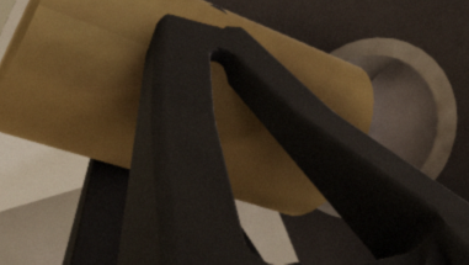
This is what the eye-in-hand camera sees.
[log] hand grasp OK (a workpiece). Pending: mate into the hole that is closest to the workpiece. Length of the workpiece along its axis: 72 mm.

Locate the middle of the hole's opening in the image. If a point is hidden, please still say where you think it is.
(361, 128)

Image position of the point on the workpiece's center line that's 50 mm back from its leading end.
(123, 68)

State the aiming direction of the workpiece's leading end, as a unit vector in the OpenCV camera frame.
[0.84, 0.39, 0.38]

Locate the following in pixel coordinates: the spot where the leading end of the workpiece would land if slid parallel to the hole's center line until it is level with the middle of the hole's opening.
(359, 132)

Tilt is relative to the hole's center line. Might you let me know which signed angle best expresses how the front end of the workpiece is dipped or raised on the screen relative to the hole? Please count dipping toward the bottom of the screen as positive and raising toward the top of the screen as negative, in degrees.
+27.2°

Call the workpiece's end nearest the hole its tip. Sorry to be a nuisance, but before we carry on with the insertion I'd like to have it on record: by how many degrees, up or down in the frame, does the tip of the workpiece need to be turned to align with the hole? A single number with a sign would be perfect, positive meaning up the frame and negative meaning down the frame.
+27.2°

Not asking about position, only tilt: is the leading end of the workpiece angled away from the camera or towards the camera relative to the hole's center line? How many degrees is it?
towards, 24.1°

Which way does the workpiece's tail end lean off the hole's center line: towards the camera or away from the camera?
away

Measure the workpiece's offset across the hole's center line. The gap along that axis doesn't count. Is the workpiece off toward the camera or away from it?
away

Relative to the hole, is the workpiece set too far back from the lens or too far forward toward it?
Too far back from the lens, 0.8 mm.

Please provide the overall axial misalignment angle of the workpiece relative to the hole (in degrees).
35.7°
